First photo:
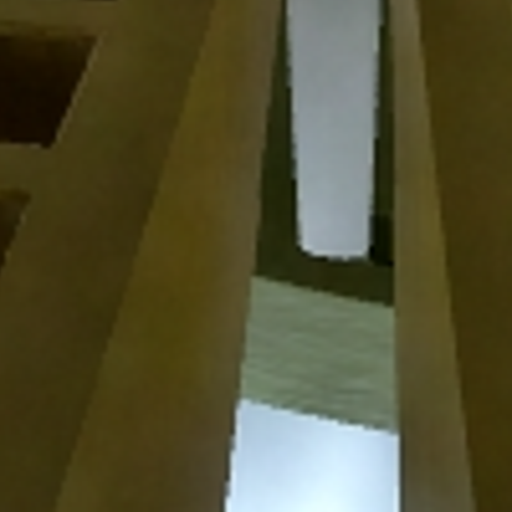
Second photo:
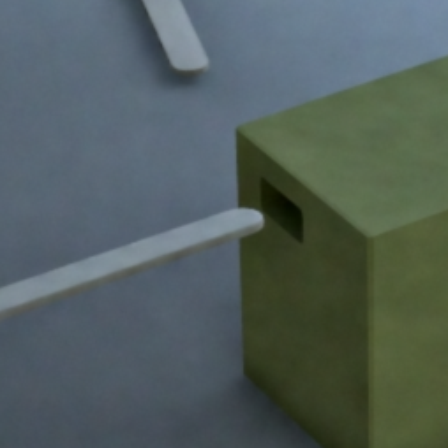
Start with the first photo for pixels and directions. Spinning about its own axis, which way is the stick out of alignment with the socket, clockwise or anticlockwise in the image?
It's out anticlockwise.

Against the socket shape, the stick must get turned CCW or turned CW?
CW

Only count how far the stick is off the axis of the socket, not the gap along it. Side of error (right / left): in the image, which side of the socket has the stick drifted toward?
Left

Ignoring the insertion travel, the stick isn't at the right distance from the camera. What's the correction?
Move it farther from the camera.

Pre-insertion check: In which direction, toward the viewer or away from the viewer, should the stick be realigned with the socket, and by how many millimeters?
Away from the viewer, 4 mm
